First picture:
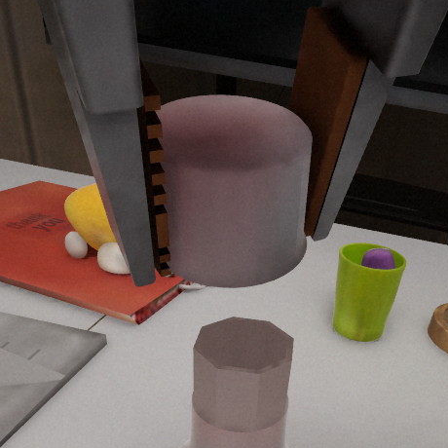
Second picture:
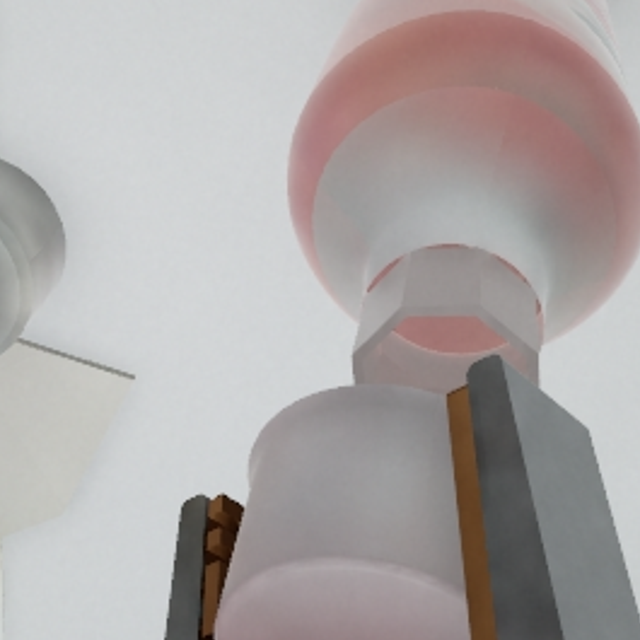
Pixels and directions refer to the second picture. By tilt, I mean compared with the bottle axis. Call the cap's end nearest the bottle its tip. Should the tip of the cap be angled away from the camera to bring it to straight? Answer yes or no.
yes

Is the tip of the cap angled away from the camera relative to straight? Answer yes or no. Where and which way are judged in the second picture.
no

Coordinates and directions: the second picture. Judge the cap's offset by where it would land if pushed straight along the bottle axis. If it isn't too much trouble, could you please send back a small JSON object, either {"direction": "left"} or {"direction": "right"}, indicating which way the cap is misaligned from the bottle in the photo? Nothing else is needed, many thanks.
{"direction": "left"}

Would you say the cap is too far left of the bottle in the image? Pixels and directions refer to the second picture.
Yes
